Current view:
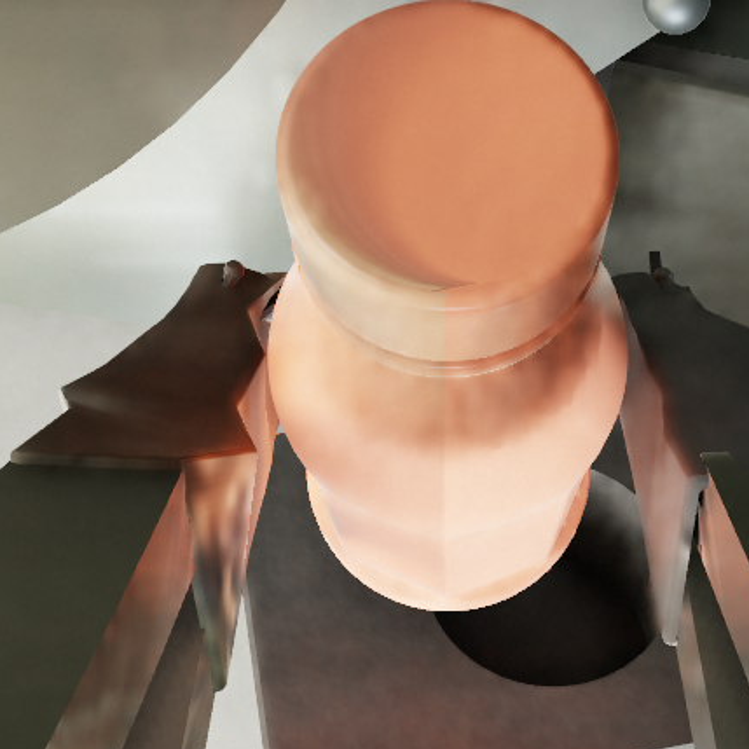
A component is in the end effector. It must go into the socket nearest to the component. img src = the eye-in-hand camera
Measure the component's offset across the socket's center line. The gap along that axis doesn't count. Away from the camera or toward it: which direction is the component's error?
Toward the camera.
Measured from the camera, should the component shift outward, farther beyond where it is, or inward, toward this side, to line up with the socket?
Outward
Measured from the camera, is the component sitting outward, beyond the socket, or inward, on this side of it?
Inward
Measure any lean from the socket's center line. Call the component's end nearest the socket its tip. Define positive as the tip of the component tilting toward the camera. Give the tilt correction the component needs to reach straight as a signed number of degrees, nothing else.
17
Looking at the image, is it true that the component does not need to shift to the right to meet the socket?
No
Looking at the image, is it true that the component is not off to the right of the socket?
Yes
